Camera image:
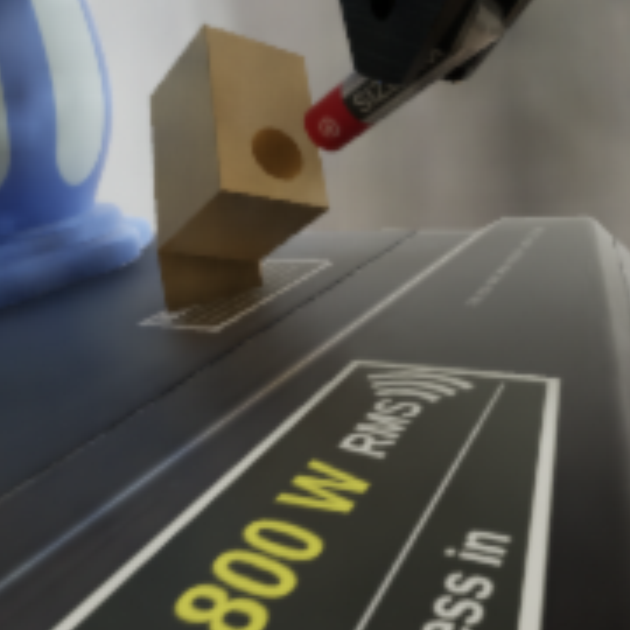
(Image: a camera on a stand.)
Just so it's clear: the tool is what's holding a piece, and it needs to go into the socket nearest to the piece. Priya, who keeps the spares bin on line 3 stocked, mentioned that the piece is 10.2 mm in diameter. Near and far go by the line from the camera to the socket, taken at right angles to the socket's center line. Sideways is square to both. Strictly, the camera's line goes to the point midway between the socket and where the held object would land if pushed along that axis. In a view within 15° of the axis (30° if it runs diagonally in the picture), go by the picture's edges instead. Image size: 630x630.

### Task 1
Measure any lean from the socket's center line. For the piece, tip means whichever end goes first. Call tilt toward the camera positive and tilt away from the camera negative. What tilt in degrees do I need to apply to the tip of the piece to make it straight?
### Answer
+2°

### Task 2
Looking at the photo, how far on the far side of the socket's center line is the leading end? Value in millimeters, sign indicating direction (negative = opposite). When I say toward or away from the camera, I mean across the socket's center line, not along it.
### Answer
1.1

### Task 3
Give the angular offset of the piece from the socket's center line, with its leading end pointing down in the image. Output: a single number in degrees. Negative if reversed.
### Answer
-3
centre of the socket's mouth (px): (277, 153)
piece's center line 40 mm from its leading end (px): (463, 22)
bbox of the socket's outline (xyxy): [251, 127, 302, 180]
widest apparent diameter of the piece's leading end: 49 px
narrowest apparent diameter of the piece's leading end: 33 px
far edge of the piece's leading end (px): (332, 121)
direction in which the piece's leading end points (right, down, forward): [-0.61, 0.37, 0.70]
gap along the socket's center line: 11.9 mm
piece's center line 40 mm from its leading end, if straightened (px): (459, 9)
